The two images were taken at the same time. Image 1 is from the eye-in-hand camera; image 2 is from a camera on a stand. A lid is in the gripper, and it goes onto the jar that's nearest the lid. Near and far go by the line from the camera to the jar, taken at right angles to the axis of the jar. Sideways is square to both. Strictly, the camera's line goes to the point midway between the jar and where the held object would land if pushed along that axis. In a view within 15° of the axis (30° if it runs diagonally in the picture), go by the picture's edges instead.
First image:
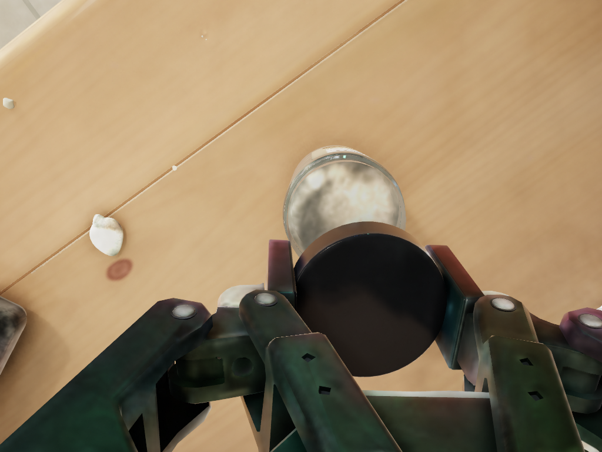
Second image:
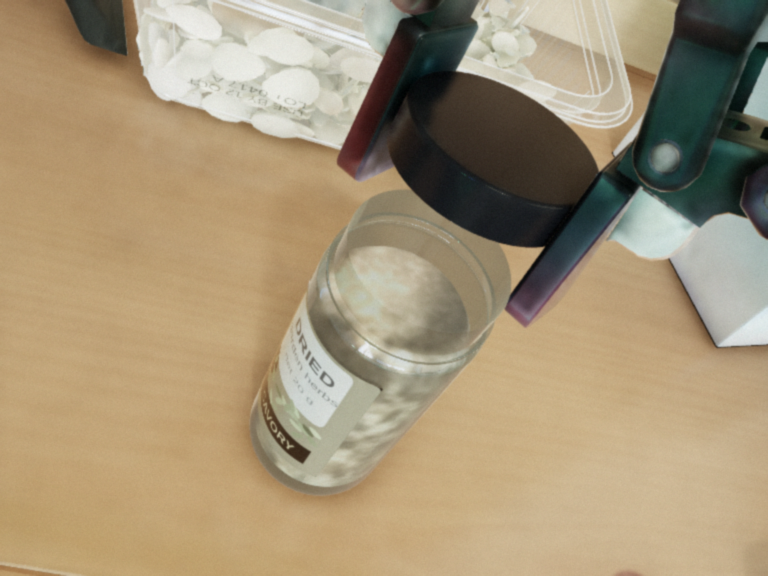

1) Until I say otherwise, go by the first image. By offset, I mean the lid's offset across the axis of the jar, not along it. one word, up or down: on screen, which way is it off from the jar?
down
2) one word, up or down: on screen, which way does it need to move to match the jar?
up
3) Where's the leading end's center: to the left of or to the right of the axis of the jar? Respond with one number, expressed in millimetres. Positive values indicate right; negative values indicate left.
4.6
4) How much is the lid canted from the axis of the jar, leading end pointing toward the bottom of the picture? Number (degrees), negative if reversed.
-8
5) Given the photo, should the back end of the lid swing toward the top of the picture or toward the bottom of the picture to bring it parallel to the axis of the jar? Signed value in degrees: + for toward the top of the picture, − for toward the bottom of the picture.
8
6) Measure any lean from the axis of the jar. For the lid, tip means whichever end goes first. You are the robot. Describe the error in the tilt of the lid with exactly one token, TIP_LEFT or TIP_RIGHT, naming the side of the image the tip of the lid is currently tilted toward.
TIP_LEFT
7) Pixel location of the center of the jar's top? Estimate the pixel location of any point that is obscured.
[346, 221]
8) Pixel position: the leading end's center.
[363, 292]
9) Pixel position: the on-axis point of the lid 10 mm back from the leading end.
[369, 308]
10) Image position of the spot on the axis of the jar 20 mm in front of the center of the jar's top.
[351, 235]
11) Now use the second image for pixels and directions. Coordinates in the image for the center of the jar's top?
[431, 256]
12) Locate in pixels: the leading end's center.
[482, 174]
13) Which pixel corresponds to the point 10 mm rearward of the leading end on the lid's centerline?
[505, 136]
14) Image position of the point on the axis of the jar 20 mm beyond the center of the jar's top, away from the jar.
[475, 190]
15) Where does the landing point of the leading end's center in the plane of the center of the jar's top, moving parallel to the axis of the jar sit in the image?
[464, 201]
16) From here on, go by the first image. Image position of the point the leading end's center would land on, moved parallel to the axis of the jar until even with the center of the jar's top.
[360, 283]
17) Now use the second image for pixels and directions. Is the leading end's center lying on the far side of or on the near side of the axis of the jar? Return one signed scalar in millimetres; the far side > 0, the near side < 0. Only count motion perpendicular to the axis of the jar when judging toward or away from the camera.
19.6
